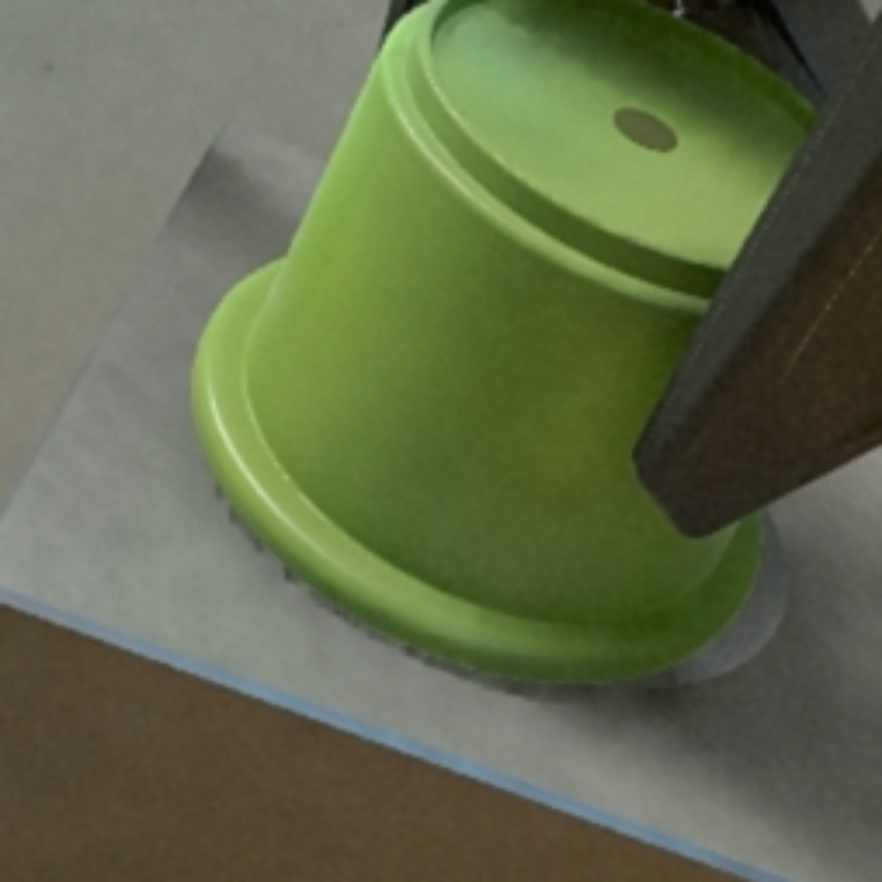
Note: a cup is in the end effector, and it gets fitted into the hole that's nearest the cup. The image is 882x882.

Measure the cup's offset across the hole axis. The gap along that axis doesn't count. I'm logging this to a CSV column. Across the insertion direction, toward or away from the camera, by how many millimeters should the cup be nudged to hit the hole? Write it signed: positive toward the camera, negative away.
-4.4

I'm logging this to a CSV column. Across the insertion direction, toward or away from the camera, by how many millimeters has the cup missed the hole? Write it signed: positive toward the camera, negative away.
4.4

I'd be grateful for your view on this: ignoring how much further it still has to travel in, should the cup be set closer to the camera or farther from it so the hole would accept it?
farther

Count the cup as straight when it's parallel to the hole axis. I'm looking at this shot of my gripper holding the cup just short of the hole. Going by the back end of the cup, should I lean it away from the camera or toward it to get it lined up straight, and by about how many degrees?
Away from the camera, 5°

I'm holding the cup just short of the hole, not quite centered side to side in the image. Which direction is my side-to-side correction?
Rightward.

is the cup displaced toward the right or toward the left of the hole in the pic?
toward the left
